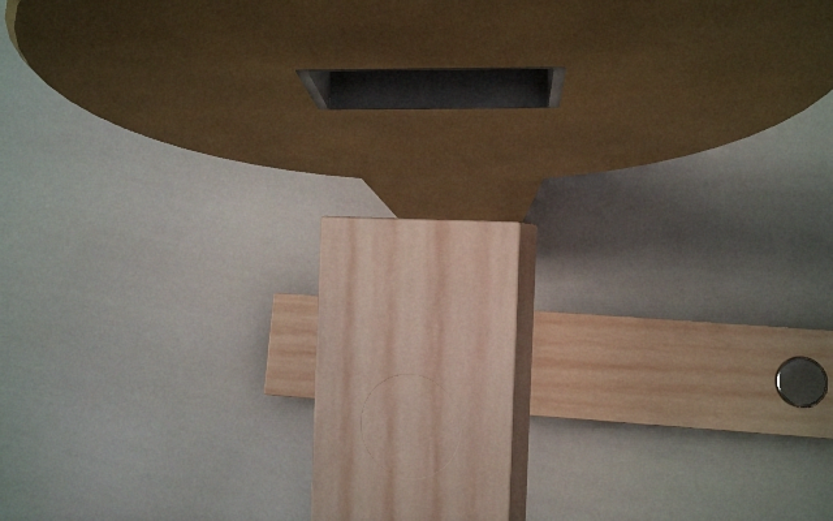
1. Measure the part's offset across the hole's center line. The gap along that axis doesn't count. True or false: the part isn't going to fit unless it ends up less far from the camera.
True
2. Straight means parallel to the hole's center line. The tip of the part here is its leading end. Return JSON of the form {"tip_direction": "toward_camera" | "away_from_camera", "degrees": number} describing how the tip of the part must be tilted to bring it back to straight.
{"tip_direction": "away_from_camera", "degrees": 10}
